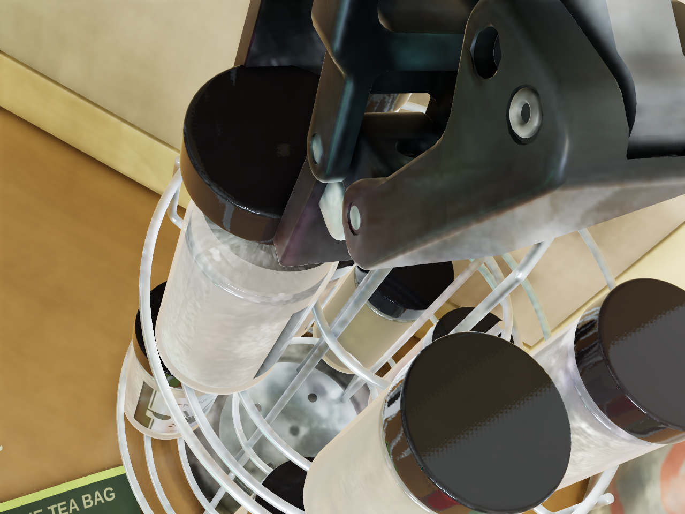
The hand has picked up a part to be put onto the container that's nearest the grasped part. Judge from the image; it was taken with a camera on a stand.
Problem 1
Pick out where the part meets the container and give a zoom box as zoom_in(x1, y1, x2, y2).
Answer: zoom_in(80, 40, 380, 340)
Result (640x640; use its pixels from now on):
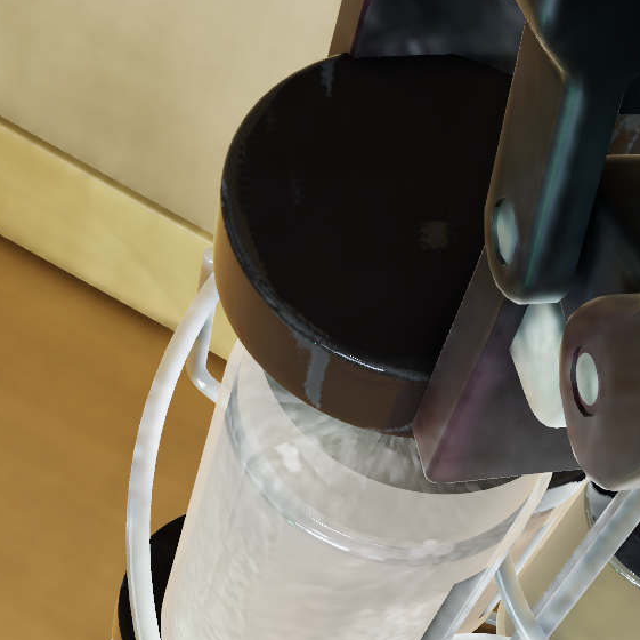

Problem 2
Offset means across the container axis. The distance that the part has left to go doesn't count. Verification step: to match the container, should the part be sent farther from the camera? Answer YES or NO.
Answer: NO

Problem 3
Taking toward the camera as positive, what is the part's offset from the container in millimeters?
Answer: -2.2 mm

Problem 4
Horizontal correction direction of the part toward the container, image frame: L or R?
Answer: R

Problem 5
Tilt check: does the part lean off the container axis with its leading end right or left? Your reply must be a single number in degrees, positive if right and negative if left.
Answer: +4

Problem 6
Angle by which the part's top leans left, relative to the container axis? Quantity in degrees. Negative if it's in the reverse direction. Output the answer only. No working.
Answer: +4

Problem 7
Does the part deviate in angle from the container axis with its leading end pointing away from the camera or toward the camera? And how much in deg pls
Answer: Away, 1 degree

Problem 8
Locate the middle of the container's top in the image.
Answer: (397, 404)

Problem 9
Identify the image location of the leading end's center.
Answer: (412, 268)

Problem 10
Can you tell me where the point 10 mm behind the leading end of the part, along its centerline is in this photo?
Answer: (427, 216)

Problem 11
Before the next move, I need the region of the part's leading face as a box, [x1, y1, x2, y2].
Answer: [214, 113, 602, 439]

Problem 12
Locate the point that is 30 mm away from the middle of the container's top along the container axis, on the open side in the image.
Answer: (459, 268)

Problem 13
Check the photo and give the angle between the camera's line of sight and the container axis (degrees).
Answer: 33 degrees

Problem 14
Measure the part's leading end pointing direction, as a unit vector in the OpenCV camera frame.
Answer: [-0.24, 0.47, 0.85]

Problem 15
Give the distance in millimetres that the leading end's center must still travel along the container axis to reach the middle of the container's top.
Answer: 23.7 mm

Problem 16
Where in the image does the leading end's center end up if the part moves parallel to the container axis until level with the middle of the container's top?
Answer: (368, 375)

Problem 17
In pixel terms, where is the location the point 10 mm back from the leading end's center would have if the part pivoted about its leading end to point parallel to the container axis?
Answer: (433, 216)
